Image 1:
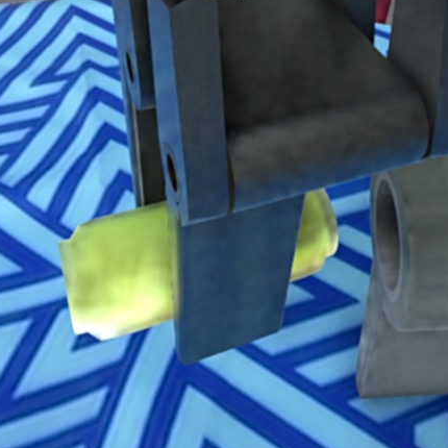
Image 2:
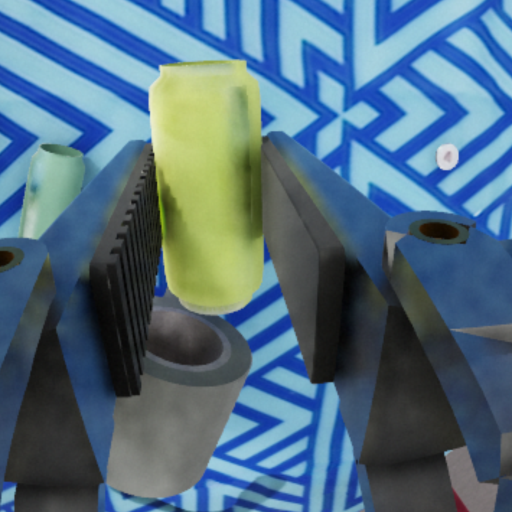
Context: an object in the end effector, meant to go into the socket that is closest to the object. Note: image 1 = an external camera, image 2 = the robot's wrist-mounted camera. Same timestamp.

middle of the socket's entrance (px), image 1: (386, 234)
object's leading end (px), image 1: (319, 216)
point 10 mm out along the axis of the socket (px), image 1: (343, 236)
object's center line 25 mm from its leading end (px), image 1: (216, 245)
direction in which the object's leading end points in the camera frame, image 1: [0.91, -0.17, 0.38]
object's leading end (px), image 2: (215, 294)
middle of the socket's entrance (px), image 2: (178, 336)
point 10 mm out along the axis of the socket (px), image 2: (188, 304)
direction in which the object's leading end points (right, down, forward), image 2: [0.05, 0.94, 0.33]
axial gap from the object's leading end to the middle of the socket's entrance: 14.8 mm
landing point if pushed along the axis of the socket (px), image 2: (199, 342)
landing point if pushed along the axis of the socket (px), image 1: (382, 213)

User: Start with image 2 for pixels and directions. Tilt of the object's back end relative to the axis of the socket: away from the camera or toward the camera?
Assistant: toward

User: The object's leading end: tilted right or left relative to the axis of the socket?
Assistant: right

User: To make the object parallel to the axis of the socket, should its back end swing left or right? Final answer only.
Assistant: right

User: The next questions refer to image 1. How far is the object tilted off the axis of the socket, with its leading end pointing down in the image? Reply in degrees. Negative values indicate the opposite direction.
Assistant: -12

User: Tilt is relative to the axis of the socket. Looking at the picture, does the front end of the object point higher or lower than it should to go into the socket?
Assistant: higher
